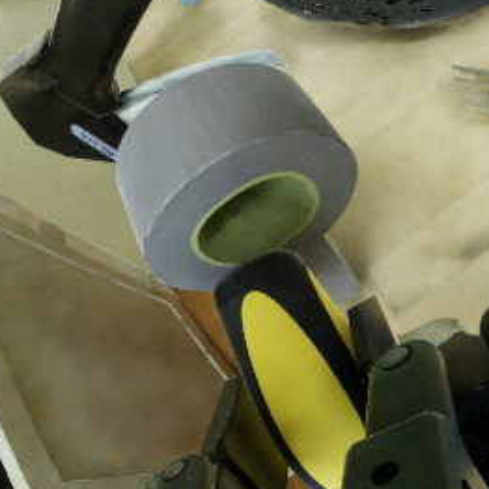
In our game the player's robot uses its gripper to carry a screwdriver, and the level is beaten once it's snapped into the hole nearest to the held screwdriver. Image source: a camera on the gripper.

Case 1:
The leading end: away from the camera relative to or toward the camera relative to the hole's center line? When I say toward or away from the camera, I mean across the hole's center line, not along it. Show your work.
Leading end at (249, 263), hole at (258, 223)
Gap along the axis ≈ 3.1 mm
Pushed straight in, it lands at (244, 253)
Its miss has a component of 19.6 px away from the camera
Scale that way ≈ 2.11 px/mm
Offset = 19.6 / 2.11 = 9.3 mm
=> away

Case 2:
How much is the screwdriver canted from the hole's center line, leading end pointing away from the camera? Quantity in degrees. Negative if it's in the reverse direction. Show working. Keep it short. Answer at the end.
If it were straight, the screwdriver would be seen about 63° from end-on
It's seen about 78° from end-on
Its back end leans 78 - 63 = 15° away from the camera, so its leading end points toward the camera
=> -15

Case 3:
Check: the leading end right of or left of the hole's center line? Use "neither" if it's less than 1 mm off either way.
left

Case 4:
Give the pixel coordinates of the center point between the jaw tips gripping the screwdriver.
(317, 369)

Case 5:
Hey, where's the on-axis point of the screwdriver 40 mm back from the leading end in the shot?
(328, 411)

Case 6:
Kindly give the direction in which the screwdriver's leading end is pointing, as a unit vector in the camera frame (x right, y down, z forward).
[-0.46, -0.84, 0.28]

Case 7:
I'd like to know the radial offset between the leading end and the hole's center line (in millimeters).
11.2 mm
